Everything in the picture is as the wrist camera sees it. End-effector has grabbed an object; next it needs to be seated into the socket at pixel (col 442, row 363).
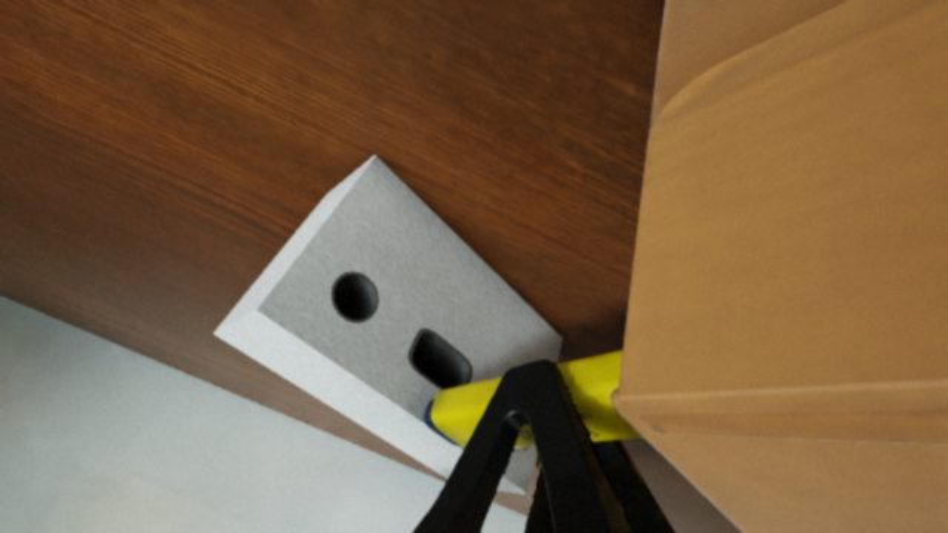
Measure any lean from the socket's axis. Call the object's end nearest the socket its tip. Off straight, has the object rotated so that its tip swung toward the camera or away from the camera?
Toward the camera
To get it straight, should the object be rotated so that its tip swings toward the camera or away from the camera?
Away from the camera
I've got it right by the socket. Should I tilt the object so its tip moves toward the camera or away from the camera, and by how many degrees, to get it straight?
Tip away from the camera, 5.6°
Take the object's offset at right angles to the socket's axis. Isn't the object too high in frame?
No
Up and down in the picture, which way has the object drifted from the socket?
Down
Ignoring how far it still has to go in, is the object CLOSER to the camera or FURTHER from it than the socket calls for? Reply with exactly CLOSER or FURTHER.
CLOSER
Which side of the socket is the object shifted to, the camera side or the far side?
The camera side, 6 mm.
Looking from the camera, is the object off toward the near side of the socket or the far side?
Near side
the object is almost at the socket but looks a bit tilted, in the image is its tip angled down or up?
its tip is angled down.
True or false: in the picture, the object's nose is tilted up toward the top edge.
False
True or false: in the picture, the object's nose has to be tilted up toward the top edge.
True
